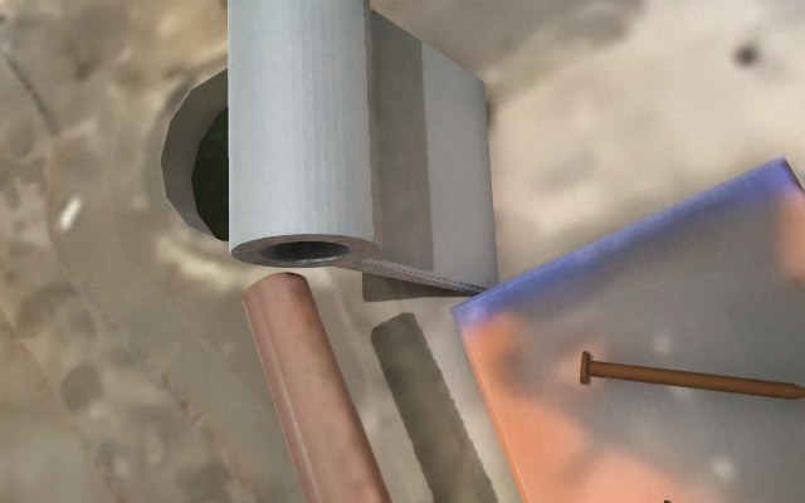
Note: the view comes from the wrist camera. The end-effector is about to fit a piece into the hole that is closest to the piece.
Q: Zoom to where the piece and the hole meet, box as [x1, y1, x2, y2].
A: [130, 170, 460, 500]
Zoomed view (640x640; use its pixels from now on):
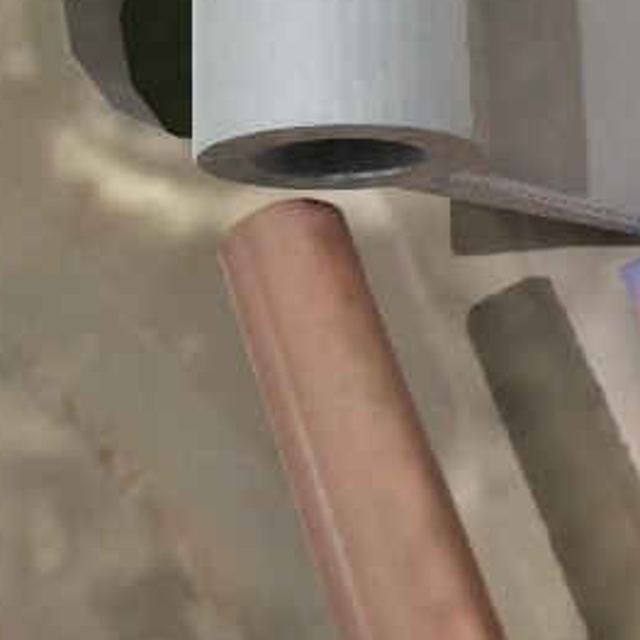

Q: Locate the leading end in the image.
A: [277, 223]

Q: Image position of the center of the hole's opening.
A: [340, 159]

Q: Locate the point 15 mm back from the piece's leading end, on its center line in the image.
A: [340, 404]

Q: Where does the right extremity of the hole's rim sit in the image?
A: [428, 157]

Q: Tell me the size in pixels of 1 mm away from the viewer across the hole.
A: 3.1

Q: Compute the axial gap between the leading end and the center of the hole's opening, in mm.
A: 4.2 mm

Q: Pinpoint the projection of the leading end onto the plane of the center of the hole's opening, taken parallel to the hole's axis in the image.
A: [276, 169]

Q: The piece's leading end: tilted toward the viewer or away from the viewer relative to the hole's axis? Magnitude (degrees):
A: Away, 14°

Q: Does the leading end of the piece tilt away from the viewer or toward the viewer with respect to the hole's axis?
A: Away

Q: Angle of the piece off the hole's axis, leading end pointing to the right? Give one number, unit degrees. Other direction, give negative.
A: -17

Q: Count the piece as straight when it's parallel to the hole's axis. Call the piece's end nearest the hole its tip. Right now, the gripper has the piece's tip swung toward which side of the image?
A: Left

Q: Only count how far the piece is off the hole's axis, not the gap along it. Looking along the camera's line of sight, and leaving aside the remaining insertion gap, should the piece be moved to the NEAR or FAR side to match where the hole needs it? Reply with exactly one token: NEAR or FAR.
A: NEAR

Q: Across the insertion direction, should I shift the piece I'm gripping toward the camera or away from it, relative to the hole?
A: I should shift it toward the camera.

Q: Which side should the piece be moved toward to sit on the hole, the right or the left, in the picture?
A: right
